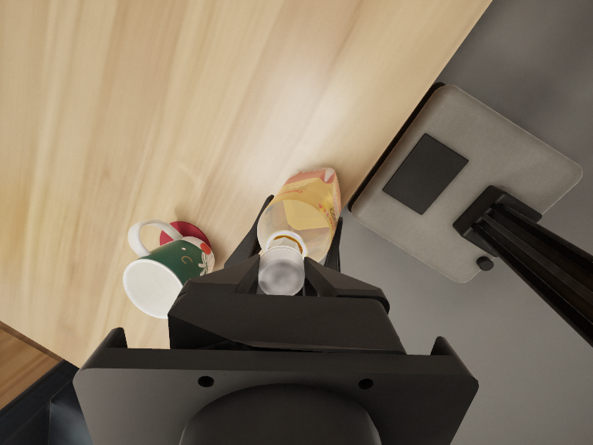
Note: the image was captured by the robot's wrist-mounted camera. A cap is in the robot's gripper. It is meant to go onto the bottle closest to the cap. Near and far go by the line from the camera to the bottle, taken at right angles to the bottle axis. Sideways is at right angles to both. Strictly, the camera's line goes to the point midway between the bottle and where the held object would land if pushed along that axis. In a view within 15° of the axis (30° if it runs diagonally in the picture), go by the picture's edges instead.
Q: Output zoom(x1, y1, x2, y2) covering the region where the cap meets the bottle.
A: zoom(230, 210, 330, 310)
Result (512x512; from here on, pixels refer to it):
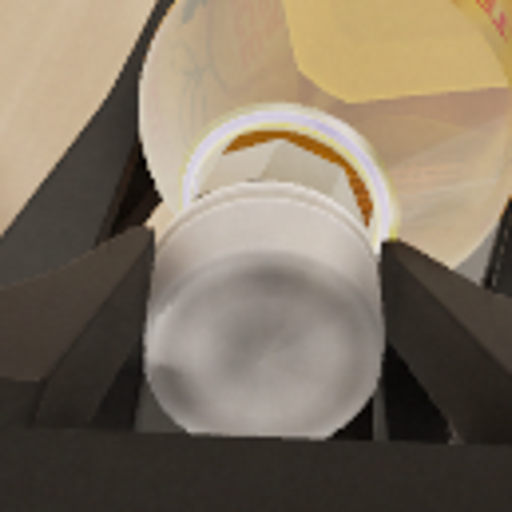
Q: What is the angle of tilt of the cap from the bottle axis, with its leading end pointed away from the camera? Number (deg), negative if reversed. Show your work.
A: Leading end at [263, 286]
10 mm back along its center line: [264, 329]
If it were straight, that would be at [243, 329]
The difference has a component of 7.6 px towards the camera
At about 6.87 px/mm, that's 7.6 / 6.87 = 1.1 mm
Its tail end leans asin(1.1 / 10) = 6° that way, so its leading end points away from the camera
So: 6
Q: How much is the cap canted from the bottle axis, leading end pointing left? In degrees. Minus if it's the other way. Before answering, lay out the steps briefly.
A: Leading end at [263, 286]
10 mm back along its center line: [264, 329]
If it were straight, that would be at [243, 329]
The difference has a component of 19.0 px right
At about 8.31 px/mm, that's 19.0 / 8.31 = 2.3 mm
Its tail end leans asin(2.3 / 10) = 13° that way, so its leading end points left
So: 13
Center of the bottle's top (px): [259, 260]
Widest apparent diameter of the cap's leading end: 236 px
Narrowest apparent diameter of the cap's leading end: 204 px
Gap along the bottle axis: 5.8 mm
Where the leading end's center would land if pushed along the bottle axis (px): [274, 264]
